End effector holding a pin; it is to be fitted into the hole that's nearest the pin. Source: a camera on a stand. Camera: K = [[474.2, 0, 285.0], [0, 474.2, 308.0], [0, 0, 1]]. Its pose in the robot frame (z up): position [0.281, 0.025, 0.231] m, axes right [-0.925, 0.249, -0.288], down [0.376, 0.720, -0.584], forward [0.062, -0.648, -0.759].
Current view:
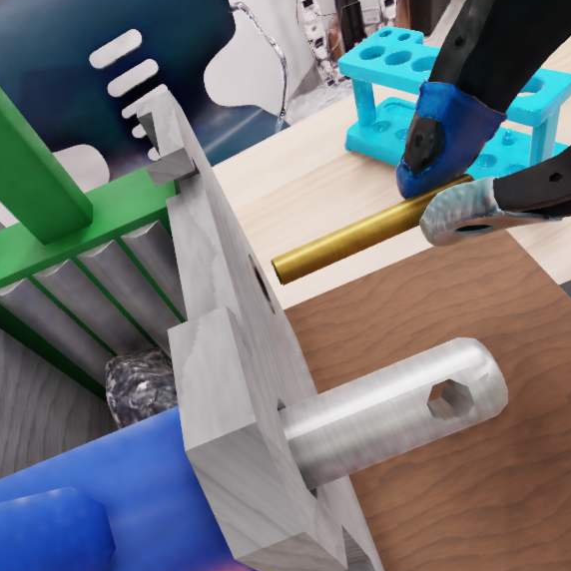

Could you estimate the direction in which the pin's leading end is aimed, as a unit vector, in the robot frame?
[1.00, 0.07, 0.04]
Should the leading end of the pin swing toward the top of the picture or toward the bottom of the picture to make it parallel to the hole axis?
Up
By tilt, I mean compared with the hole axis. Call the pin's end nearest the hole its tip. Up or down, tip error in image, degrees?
Down 1.8°
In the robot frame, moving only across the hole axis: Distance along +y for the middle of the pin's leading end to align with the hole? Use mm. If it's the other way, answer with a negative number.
1.8
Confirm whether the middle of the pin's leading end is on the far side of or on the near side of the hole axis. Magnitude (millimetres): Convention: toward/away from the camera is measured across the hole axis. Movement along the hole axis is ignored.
Unclear from this view: somewhere between 3.0 mm to the near side and 11.0 mm to the far side. A closer look or another angle would help.
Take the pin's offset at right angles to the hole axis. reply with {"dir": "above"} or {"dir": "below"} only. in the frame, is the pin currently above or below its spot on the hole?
{"dir": "above"}
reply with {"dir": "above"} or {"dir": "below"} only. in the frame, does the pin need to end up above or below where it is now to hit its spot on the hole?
{"dir": "below"}
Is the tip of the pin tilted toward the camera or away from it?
toward
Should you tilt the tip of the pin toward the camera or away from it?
away
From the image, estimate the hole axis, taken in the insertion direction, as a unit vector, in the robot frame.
[1.00, 0.00, 0.01]
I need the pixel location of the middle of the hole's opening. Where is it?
(261, 284)
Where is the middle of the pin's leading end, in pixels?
(275, 273)
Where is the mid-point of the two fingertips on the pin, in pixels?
(399, 227)
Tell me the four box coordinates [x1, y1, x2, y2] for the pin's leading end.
[269, 259, 281, 286]
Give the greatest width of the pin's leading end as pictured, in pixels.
29
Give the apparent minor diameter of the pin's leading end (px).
1
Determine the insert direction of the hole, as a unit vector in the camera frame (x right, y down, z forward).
[-0.93, 0.37, 0.06]
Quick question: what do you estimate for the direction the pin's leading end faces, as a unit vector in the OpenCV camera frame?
[-0.91, 0.41, -0.02]
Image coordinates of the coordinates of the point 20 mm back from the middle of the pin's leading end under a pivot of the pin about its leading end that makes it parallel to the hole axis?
(343, 245)
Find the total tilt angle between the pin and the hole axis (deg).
4.6
